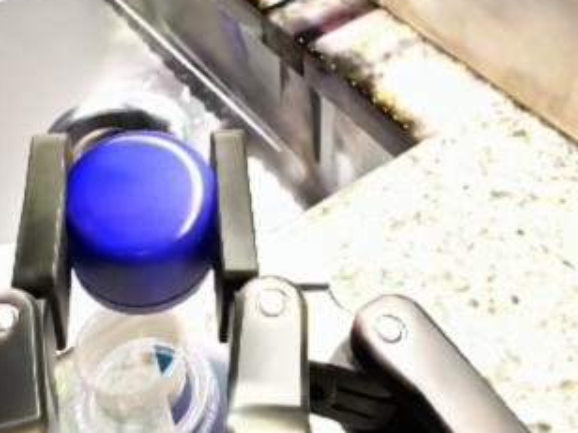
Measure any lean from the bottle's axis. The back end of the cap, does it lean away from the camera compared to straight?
No
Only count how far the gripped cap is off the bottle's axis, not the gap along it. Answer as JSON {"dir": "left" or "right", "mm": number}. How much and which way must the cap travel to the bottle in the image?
{"dir": "left", "mm": 8.6}
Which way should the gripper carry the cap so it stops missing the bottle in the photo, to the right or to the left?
It should carry it to the left.
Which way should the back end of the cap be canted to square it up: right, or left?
It should be canted left.
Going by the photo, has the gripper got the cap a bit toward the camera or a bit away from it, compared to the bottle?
A bit away from the camera, 5.8 mm.
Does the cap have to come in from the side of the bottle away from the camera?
Yes
